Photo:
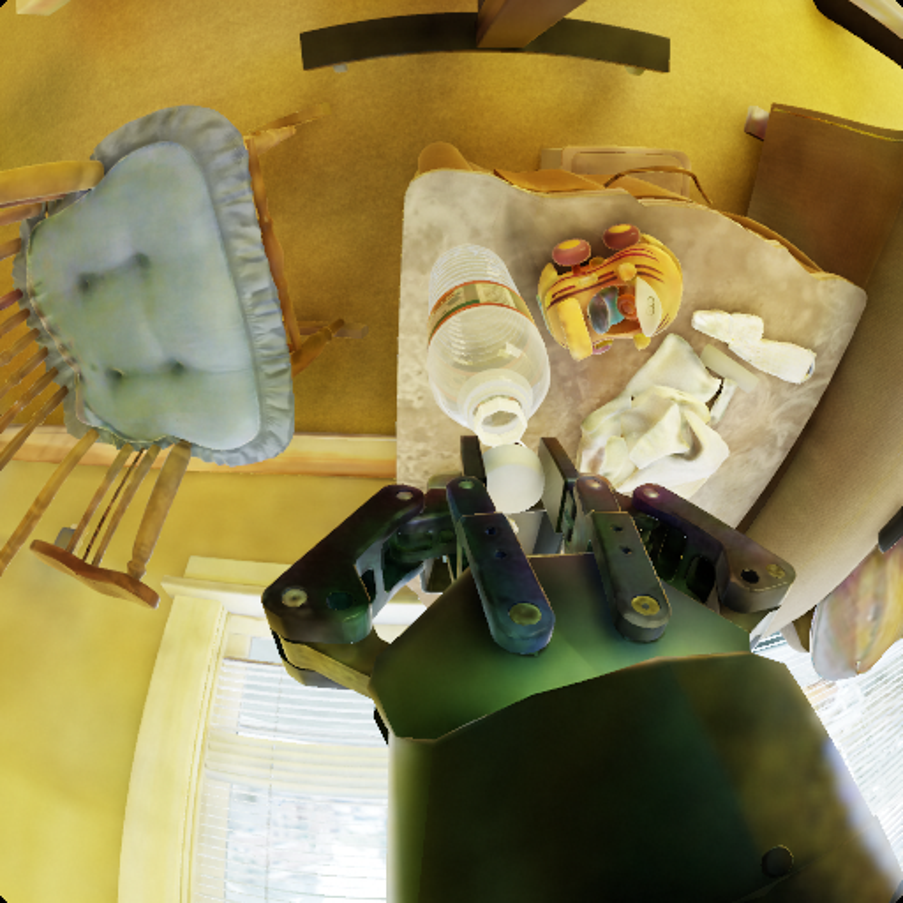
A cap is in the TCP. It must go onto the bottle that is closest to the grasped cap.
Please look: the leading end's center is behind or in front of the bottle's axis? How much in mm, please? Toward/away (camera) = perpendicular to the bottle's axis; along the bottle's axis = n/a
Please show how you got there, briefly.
Leading end at (507, 472), bottle at (501, 428)
Gap along the axis ≈ 23.1 mm
Pushed straight on, it lands at (500, 435)
Its miss has a component of 6.4 px away from the viewer
Scale that way ≈ 1.74 px/mm
Offset = 6.4 / 1.74 = 3.7 mm
Answer: behind, 3.7 mm
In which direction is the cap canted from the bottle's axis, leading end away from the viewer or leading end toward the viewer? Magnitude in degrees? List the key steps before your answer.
If it were straight, the cap would be seen about 46° from end-on
It's seen about 39° from end-on
Its tail end leans 46 - 39 = 7° toward the viewer, so its leading end points away from the viewer
Answer: away, 7 degrees
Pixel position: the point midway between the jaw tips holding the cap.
(506, 458)
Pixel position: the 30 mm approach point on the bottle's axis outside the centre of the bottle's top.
(511, 478)
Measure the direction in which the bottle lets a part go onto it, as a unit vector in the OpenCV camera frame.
[-0.04, -0.67, 0.74]
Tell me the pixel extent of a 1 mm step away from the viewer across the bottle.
1.8
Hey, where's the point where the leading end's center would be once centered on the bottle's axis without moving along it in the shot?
(508, 465)
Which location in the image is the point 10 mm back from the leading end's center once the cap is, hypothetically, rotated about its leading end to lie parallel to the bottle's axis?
(510, 490)
